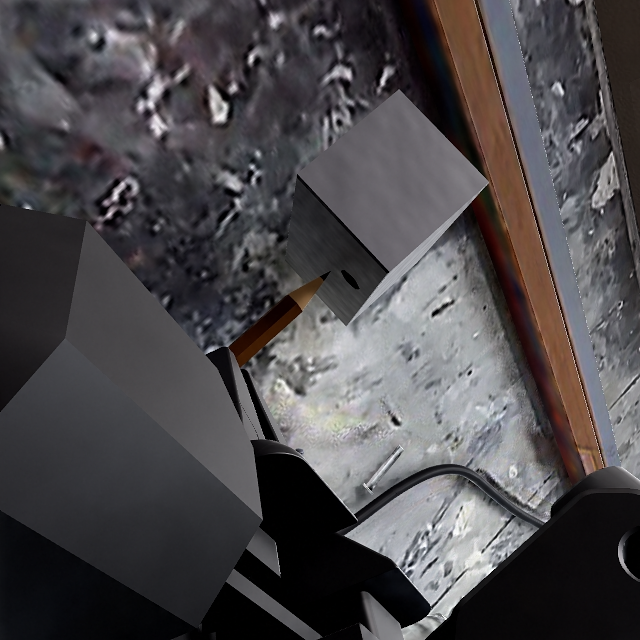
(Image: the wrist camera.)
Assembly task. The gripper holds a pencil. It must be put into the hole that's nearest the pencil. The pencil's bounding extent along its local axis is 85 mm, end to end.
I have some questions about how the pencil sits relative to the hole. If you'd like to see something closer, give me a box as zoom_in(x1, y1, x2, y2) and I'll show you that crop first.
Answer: zoom_in(230, 210, 380, 360)
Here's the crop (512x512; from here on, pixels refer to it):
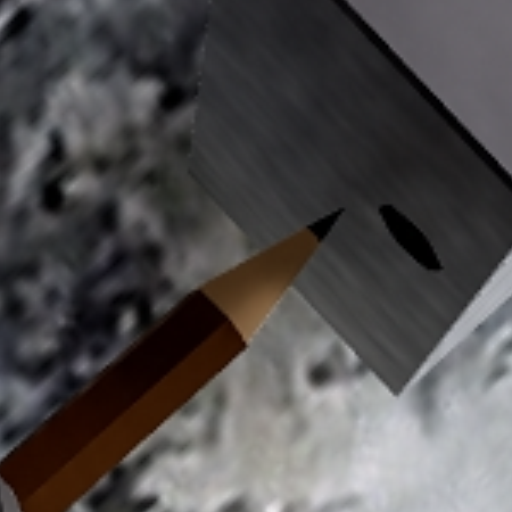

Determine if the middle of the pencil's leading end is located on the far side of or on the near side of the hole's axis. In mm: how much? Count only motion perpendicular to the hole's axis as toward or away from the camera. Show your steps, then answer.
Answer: Leading end at (345, 206), hole at (410, 238)
Gap along the axis ≈ 1.7 mm
Pushed straight in, it lands at (359, 194)
Its miss has a component of 8.5 px to the far side
Scale that way ≈ 3.07 px/mm
Offset = 8.5 / 3.07 = 2.8 mm
Answer: Far side, 2.8 mm

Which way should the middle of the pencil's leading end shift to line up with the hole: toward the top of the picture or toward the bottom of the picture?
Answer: Down

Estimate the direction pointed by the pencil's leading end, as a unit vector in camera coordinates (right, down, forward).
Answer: [0.73, -0.66, 0.19]

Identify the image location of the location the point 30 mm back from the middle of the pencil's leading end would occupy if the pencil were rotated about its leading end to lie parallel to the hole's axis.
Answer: (88, 432)
